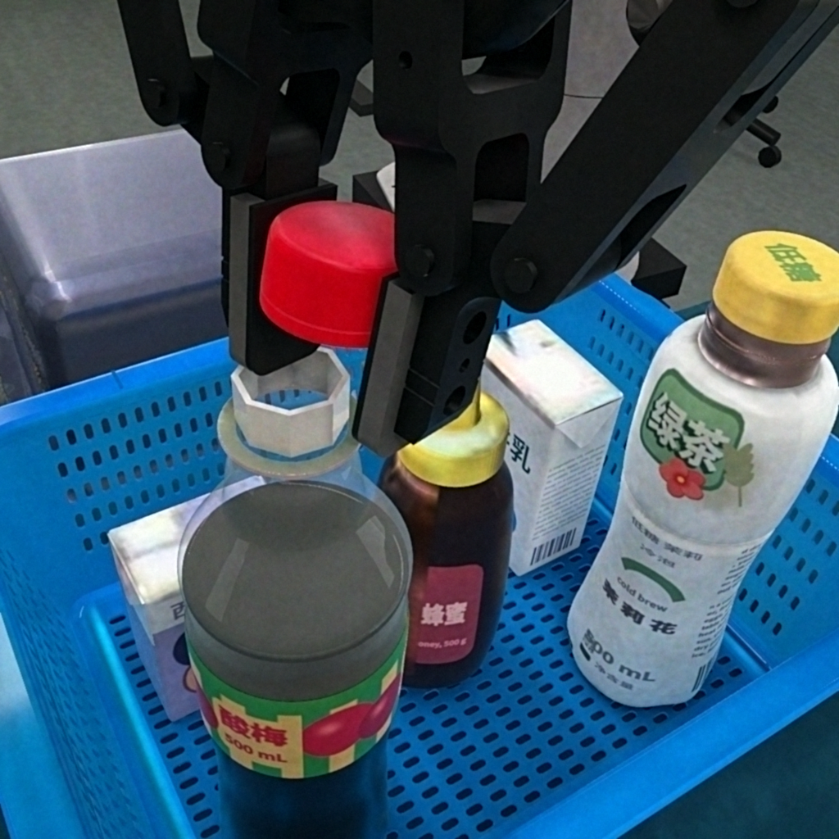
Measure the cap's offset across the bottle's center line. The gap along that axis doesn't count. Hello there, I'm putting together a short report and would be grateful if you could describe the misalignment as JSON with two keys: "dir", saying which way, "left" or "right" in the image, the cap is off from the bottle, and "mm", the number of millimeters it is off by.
{"dir": "right", "mm": 10.2}
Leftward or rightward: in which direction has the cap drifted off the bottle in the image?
Rightward
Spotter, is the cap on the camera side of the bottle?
Yes
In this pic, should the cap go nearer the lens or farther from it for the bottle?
Farther
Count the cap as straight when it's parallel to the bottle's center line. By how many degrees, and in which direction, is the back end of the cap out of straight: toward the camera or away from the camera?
7°, away from the camera
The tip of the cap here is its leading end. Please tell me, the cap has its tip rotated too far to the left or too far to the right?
Too far to the left.
